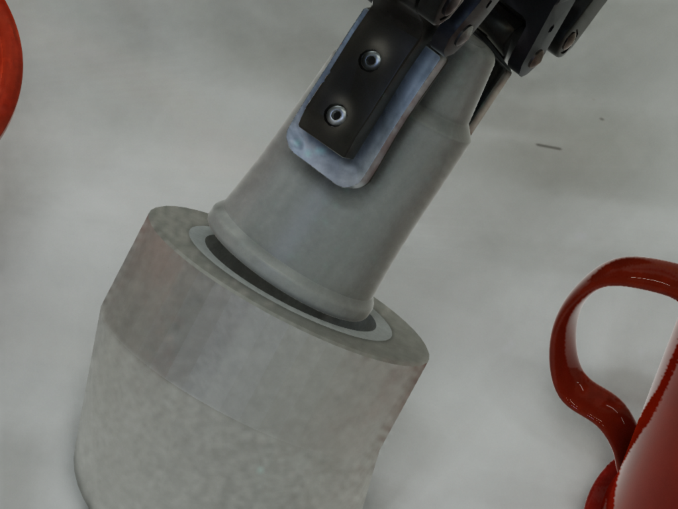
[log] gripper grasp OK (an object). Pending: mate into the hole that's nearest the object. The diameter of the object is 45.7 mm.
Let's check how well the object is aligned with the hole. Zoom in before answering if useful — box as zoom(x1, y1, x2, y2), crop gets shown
zoom(90, 90, 460, 460)
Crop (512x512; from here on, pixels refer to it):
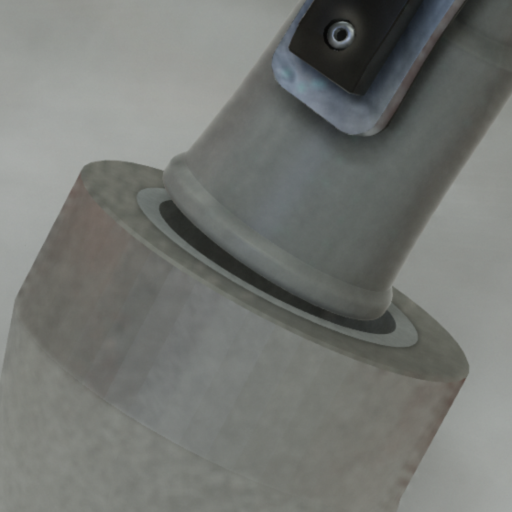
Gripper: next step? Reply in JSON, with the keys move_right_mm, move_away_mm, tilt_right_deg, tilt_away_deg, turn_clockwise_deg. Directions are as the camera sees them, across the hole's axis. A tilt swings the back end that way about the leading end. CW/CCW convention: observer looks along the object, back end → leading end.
{"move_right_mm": 2.7, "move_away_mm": -0.1, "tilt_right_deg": -6, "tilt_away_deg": 2, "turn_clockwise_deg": 0}
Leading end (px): (270, 247)
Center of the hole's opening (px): (278, 266)
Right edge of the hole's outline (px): (396, 329)
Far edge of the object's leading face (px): (284, 221)
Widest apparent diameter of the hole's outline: 266 px
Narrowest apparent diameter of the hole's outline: 56 px
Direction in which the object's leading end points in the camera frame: [-0.55, 0.81, 0.22]
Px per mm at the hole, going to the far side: 1.2
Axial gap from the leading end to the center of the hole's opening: 2.2 mm
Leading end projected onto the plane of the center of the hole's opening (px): (264, 258)
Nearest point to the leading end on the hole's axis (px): (284, 255)
